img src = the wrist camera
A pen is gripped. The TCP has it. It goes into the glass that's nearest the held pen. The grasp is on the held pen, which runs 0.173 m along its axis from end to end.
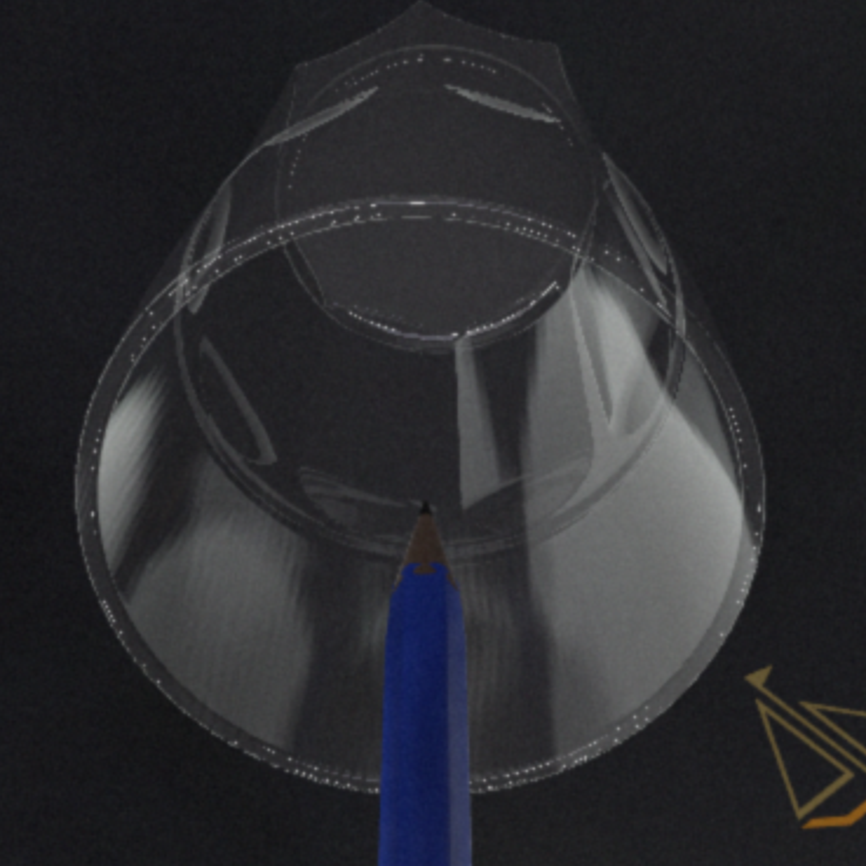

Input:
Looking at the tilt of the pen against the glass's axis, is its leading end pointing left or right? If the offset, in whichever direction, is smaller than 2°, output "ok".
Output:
ok
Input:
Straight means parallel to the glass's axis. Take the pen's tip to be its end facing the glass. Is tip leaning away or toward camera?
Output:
toward
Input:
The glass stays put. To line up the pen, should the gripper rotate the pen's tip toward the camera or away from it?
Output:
Rotate the tip 6.4° away from the camera.
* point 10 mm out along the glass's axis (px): [417, 574]
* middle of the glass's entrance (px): [419, 528]
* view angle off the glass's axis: 30.0°
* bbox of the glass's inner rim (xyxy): [96, 220, 744, 785]
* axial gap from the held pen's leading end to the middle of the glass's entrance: 4 mm
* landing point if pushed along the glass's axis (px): [426, 483]
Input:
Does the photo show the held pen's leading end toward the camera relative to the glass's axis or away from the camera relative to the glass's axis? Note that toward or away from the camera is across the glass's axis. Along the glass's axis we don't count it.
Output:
toward
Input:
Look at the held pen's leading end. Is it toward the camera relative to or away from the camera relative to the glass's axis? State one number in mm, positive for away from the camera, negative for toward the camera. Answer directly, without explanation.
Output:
-6
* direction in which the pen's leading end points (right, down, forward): [0.00, -0.60, 0.80]
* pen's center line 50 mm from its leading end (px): [425, 837]
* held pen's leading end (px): [425, 502]
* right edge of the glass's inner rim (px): [743, 543]
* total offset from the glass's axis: 6 mm
